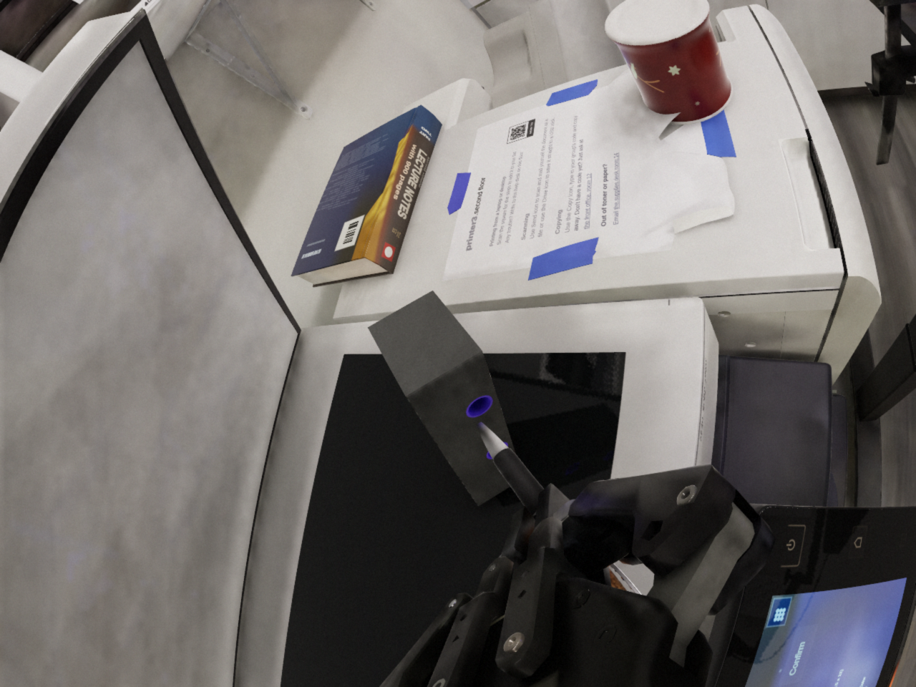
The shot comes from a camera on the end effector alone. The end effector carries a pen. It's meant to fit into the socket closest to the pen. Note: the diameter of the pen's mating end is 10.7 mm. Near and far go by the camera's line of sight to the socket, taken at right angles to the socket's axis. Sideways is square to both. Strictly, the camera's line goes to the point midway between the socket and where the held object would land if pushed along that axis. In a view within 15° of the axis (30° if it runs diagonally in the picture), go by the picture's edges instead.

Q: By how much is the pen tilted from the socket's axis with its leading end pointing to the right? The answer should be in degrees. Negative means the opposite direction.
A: -2

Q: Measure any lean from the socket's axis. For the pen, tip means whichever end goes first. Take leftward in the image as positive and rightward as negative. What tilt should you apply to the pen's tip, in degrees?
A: -2°

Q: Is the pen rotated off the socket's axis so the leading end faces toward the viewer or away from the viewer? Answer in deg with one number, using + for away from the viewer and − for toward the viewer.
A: -6

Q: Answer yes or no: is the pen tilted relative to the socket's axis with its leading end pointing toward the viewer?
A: yes

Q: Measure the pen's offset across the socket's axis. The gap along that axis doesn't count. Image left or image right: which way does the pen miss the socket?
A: Image left

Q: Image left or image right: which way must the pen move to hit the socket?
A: Image right

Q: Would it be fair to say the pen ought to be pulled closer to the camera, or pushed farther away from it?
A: pulled

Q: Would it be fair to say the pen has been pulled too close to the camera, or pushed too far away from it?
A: pushed
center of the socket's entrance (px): (479, 406)
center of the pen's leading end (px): (479, 424)
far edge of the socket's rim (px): (483, 412)
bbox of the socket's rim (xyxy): [468, 397, 490, 415]
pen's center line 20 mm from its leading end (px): (502, 456)
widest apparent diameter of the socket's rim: 26 px
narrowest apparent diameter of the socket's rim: 14 px
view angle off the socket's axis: 57°
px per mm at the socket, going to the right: 2.1
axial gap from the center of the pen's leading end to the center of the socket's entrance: 7 mm
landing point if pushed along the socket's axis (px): (472, 414)
